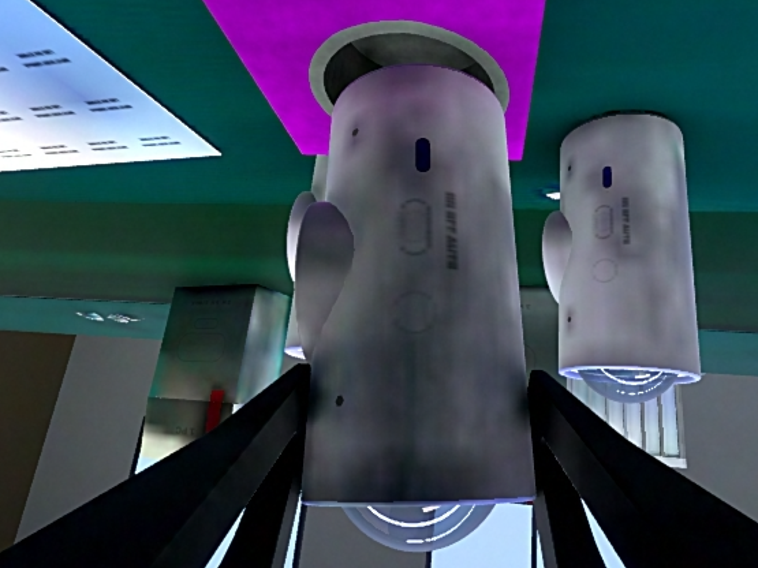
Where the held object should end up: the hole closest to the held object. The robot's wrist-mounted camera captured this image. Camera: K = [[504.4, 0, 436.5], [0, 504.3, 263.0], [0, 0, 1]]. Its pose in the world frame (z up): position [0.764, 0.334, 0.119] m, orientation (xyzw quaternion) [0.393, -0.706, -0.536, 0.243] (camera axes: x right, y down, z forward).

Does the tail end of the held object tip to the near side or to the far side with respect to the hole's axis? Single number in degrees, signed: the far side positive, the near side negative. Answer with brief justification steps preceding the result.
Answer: Leading end at (418, 124)
50 mm back along its center line: (418, 291)
If it were straight, that would be at (400, 296)
The difference has a component of 4.9 px to the near side
At about 1.0 px/mm, that's 4.9 / 1.0 = 4.9 mm
Its tail end leans asin(4.9 / 50) = 6° that way, so its leading end points to the far side
So: -6
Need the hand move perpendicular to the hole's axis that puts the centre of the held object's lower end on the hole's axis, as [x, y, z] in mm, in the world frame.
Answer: [2.1, 2.7, 0.0]
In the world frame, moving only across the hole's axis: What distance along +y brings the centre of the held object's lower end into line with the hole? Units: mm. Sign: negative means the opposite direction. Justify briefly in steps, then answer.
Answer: Move right ≈ -3.4 mm, along [-0.66, -0.75, 0.00]
Move to the far side ≈ 0.2 mm, along [-0.75, 0.66, 0.00]
y: -3.4 × -0.75 + 0.2 × 0.66 = 2.7 mm
So: 2.7
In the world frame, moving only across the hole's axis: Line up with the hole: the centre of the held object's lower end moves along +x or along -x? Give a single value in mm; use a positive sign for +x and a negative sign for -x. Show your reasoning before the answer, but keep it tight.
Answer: Move right ≈ -3.4 mm, along [-0.66, -0.75, 0.00]
Move to the far side ≈ 0.2 mm, along [-0.75, 0.66, 0.00]
x: -3.4 × -0.66 + 0.2 × -0.75 = 2.1 mm
So: 2.1
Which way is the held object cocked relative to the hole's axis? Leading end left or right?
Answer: Left
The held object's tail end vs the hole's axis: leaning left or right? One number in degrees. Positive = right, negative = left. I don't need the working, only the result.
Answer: 5
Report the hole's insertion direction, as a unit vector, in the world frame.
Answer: [0.00, 0.00, -1.00]
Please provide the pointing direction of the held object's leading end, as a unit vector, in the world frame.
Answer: [-0.02, 0.13, -0.99]
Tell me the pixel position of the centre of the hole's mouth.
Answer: (409, 96)
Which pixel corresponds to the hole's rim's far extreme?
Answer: (405, 141)
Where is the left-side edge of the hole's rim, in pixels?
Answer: (323, 84)
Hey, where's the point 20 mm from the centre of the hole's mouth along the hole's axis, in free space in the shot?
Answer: (402, 158)
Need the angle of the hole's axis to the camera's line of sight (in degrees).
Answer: 54°
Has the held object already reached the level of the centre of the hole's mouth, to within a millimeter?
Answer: No
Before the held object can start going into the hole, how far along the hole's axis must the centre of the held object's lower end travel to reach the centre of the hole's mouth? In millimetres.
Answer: 8.8 mm
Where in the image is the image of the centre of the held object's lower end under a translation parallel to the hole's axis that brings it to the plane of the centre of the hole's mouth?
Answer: (421, 97)
